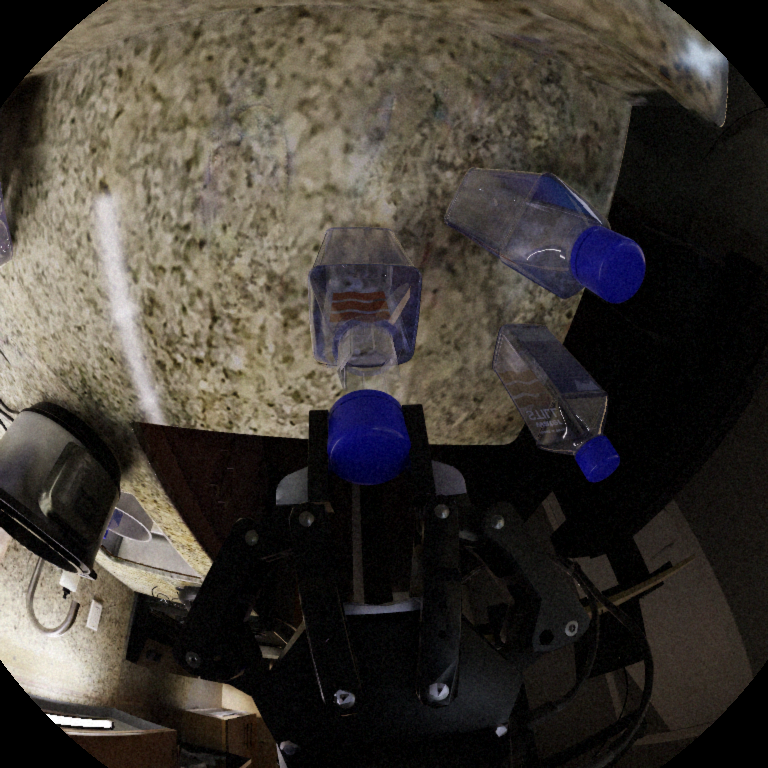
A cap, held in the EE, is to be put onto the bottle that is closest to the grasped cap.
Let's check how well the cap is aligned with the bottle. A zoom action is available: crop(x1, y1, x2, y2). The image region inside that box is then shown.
crop(290, 320, 480, 510)
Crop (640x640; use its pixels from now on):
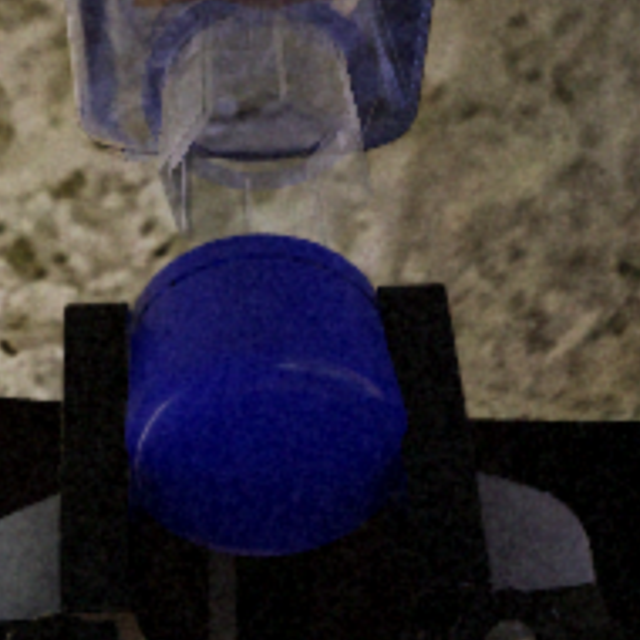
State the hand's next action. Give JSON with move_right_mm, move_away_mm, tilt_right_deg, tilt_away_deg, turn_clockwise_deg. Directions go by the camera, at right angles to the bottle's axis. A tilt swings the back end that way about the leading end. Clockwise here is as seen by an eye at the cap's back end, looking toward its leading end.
{"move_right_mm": 2.8, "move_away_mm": -15.9, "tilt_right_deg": -1, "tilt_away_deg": 5, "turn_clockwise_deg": 0}
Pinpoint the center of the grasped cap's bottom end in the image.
(257, 342)
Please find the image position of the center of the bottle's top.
(267, 184)
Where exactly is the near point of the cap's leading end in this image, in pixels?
(247, 233)
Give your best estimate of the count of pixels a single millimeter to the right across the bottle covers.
8.4
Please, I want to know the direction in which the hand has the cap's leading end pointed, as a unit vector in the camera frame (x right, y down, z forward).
[-0.10, -0.53, 0.84]
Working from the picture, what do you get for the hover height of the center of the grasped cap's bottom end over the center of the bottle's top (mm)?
10.4 mm
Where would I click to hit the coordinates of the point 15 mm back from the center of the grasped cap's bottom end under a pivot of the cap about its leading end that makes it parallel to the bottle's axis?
(264, 435)
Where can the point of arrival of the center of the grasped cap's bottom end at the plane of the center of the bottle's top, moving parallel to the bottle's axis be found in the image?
(253, 286)
